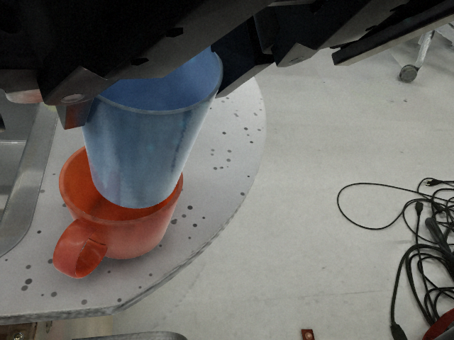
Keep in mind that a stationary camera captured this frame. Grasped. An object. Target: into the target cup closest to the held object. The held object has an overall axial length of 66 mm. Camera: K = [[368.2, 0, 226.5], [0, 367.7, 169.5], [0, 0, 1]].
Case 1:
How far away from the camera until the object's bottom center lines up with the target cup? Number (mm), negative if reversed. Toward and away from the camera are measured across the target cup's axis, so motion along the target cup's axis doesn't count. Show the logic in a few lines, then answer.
Bottom at (135, 172), target cup at (123, 175)
Gap along the axis ≈ 11.9 mm
Pushed straight in, it lands at (136, 189)
Its miss has a component of 14.8 px closer to the camera
Scale that way ≈ 1.54 px/mm
Offset = 14.8 / 1.54 = 9.6 mm
Answer: +9.6

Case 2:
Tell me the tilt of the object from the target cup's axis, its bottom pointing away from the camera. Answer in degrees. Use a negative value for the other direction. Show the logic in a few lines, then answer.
Bottom at (135, 172)
50 mm back along its center line: (144, 91)
If it were straight, that would be at (135, 76)
The difference has a component of 12.9 px closer to the camera
At about 1.61 px/mm, that's 12.9 / 1.61 = 8.0 mm
Its tail end leans asin(8.0 / 50) = 9° that way, so its bottom points farther from the camera
Answer: +9

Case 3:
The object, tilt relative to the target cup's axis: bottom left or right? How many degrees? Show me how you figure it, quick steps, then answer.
Bottom at (135, 172)
50 mm back along its center line: (144, 91)
If it were straight, that would be at (135, 76)
The difference has a component of 8.2 px right
At about 2.92 px/mm, that's 8.2 / 2.92 = 2.8 mm
Its tail end leans asin(2.8 / 50) = 3° that way, so its bottom points left
Answer: 3 degrees left
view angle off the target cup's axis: 43 degrees
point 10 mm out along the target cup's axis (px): (122, 160)
